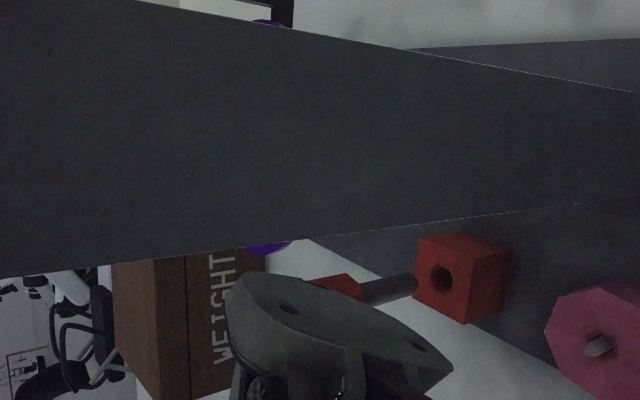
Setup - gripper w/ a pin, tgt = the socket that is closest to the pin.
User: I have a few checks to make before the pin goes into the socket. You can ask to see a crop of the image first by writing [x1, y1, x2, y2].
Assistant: [320, 220, 460, 360]
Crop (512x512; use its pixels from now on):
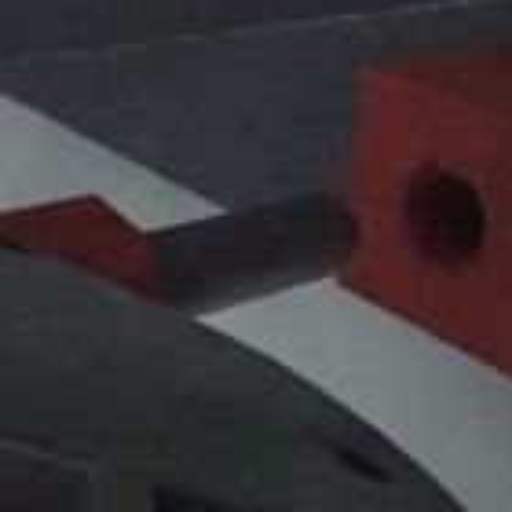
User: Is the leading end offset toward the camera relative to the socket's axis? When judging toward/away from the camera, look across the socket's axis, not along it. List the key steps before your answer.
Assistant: Leading end at x=337, y=229, socket at x=440, y=218
Gap along the axis ≈ 16.4 mm
Pushed straight in, it lands at x=425, y=208
Its miss has a component of 12.0 px away from the camera
Scale that way ≈ 5.9 px/mm
Offset = 12.0 / 5.9 = 2.0 mm
Final answer: no
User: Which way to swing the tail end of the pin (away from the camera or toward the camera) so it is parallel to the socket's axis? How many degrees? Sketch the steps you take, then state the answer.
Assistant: If it were straight, the pin would be seen about 45° from end-on
It's seen about 32° from end-on
Its tail end leans 45 - 32 = 13° toward the camera, so its leading end points away from the camera
Final answer: away, 13 degrees
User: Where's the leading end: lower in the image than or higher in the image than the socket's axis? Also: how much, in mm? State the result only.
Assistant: higher, 1.6 mm
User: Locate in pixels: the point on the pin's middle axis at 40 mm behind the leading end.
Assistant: x=142, y=282
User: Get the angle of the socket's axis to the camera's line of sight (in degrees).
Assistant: 42 degrees
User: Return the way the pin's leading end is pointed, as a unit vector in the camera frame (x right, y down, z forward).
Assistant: [0.67, -0.01, 0.74]
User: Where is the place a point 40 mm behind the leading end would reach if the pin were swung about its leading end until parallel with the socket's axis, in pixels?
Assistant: x=84, y=289
